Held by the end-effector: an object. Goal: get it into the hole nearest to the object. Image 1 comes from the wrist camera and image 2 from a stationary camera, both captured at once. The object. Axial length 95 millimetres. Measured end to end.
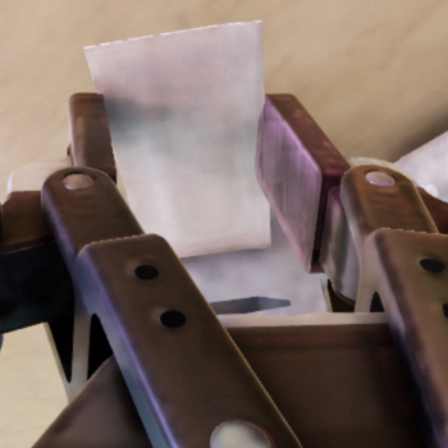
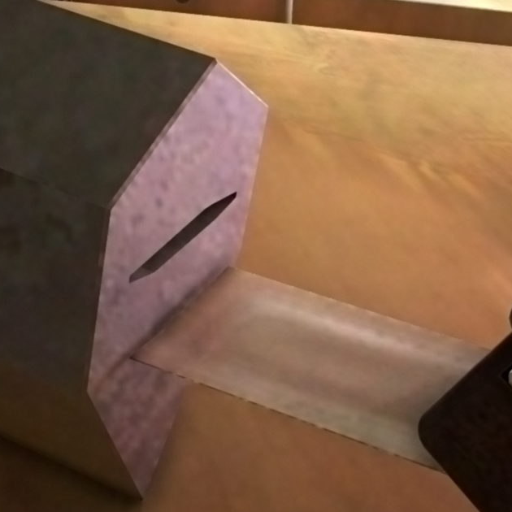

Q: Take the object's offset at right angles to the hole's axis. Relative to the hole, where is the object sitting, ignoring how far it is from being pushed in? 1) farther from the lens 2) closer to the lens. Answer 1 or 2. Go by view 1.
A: 1

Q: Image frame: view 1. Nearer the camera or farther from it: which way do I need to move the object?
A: Nearer the camera.

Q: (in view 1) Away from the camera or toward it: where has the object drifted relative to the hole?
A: Away from it

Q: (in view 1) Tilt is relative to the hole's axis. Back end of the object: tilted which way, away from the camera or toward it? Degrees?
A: Toward the camera, 5°
